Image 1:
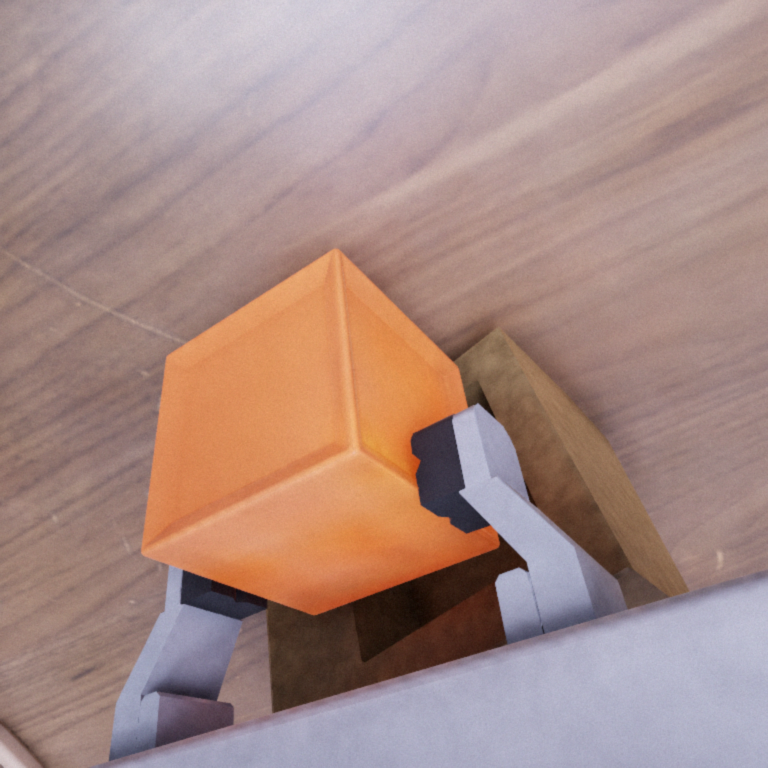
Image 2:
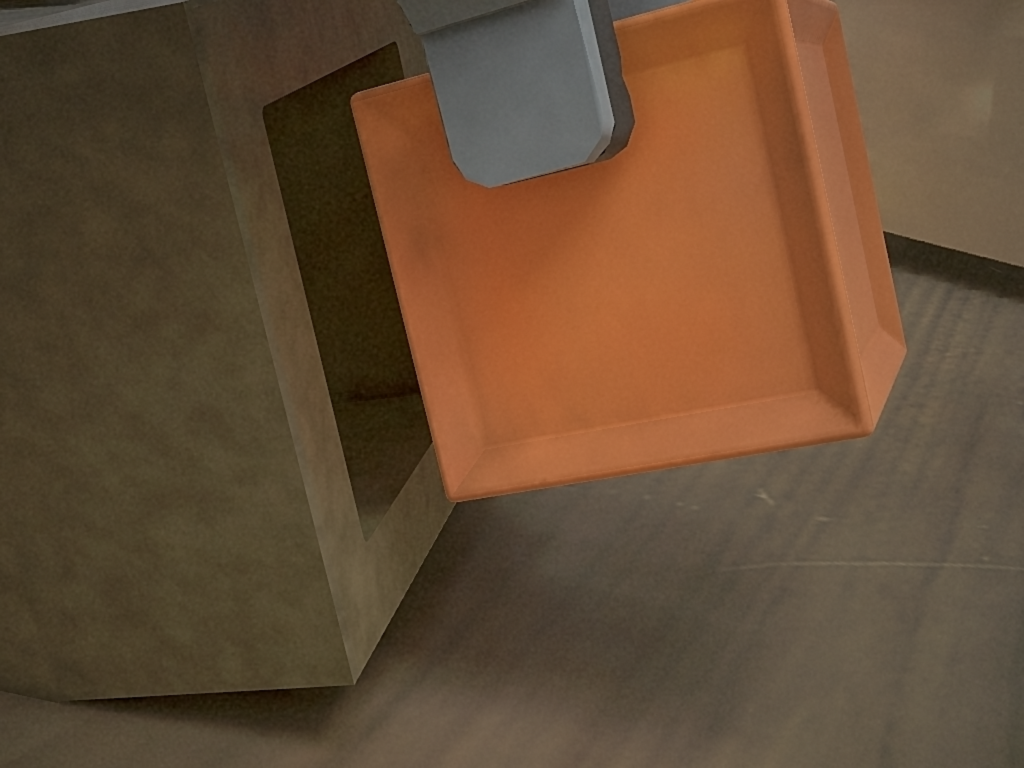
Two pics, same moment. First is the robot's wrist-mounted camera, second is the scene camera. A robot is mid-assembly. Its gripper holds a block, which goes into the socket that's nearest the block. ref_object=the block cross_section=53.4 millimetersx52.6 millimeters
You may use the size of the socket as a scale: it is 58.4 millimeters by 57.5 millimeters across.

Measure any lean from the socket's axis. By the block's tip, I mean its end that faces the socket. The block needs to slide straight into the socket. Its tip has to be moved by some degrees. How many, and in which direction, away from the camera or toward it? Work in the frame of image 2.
6 degrees, toward the camera.

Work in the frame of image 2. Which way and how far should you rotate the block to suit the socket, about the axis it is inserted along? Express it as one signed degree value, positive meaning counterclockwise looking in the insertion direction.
+10°

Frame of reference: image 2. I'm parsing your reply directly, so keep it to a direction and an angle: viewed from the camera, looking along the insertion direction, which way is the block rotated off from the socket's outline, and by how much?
clockwise 10°

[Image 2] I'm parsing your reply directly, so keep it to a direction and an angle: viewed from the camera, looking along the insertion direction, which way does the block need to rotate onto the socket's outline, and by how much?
counterclockwise 10°

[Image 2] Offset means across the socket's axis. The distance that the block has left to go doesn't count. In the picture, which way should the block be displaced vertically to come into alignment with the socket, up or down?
Up

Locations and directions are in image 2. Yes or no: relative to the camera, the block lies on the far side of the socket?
Yes

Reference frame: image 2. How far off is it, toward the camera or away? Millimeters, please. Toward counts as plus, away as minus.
-1.6 mm

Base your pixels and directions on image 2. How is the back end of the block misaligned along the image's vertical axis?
Tilted up
